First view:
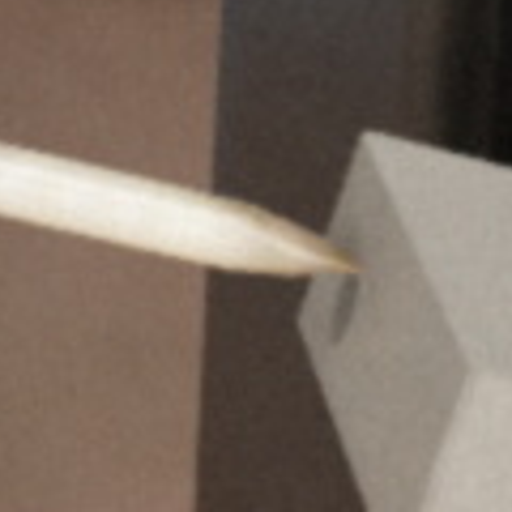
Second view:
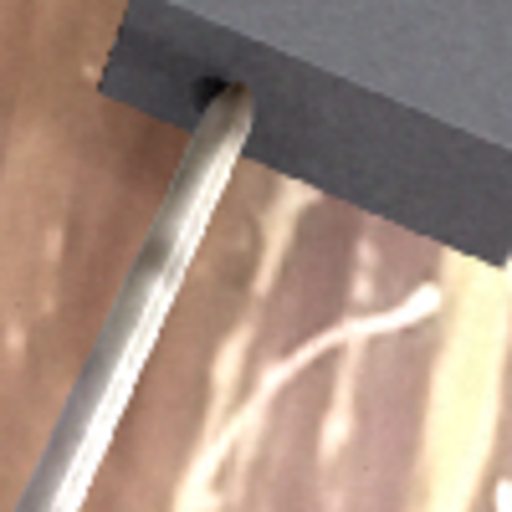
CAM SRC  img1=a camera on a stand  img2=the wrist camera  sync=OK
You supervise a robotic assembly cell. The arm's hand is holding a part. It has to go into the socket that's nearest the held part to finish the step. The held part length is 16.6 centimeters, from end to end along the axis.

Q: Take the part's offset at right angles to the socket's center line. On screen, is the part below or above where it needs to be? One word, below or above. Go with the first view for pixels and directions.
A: above

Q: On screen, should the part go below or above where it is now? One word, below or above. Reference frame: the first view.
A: below

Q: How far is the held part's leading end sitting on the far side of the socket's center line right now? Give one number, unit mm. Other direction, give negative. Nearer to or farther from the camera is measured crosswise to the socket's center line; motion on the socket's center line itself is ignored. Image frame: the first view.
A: -3
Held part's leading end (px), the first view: [356, 265]
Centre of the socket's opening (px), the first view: [344, 307]
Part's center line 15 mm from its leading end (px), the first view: [155, 216]
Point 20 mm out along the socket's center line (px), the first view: [79, 241]
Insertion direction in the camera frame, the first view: [0.92, 0.28, 0.27]
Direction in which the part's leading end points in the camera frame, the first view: [0.93, 0.27, 0.26]
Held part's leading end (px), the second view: [243, 85]
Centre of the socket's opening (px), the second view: [213, 98]
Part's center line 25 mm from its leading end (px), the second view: [168, 245]
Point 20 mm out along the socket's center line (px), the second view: [154, 221]
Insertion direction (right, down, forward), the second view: [0.34, -0.60, 0.72]
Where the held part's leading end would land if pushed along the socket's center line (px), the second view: [246, 80]
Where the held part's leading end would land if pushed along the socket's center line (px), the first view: [367, 268]

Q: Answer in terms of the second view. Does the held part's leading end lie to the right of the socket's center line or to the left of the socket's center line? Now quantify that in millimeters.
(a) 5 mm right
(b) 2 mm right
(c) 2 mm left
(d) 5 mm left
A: b

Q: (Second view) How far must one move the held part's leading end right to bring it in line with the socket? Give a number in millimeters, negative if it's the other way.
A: -2
